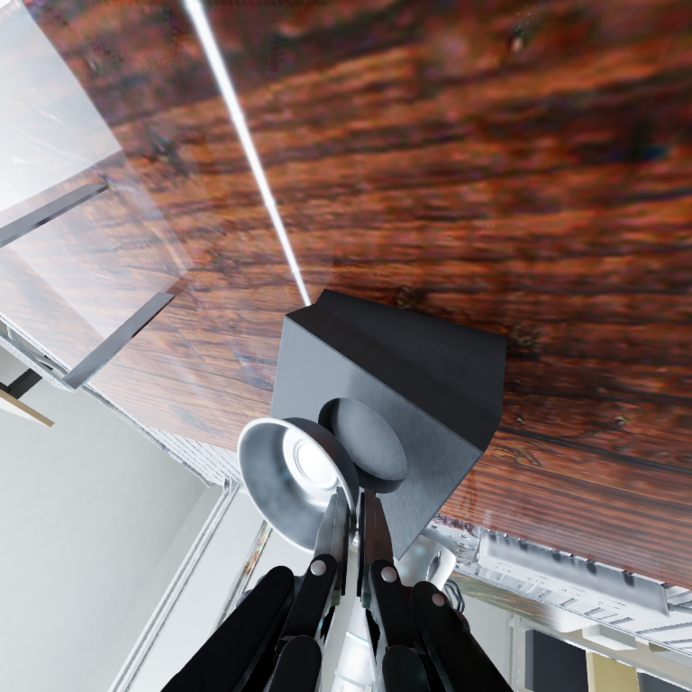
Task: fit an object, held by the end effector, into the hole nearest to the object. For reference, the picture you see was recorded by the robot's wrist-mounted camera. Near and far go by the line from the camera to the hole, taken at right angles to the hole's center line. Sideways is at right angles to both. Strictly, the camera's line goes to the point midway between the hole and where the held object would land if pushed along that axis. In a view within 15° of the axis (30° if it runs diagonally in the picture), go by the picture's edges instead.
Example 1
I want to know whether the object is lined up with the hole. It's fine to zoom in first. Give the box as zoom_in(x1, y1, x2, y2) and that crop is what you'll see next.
zoom_in(240, 320, 480, 560)
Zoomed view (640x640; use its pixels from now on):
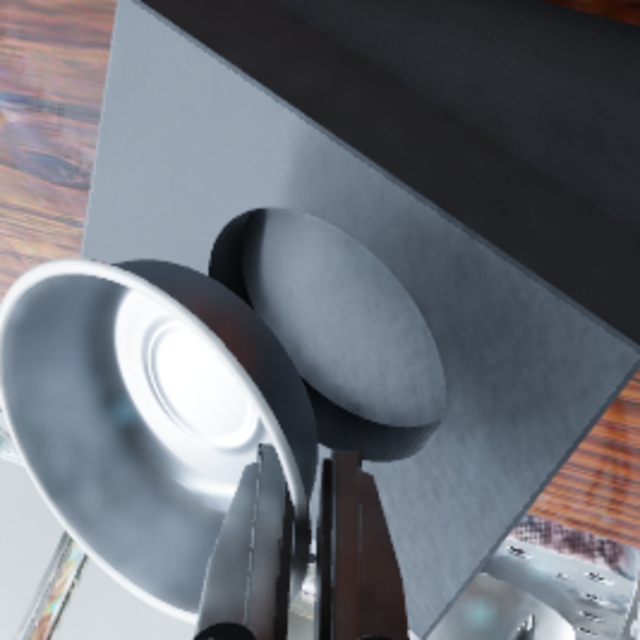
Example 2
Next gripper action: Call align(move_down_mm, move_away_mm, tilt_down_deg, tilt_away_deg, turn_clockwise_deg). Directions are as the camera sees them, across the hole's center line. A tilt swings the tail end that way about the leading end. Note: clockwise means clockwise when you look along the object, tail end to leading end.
align(9.2, 8.2, -1, 7, 0)
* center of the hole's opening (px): (316, 337)
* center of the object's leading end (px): (203, 383)
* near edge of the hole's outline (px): (390, 271)
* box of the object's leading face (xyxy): [104, 260, 318, 501]
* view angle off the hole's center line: 52.8 deg
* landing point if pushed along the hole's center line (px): (305, 291)
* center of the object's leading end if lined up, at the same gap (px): (217, 433)
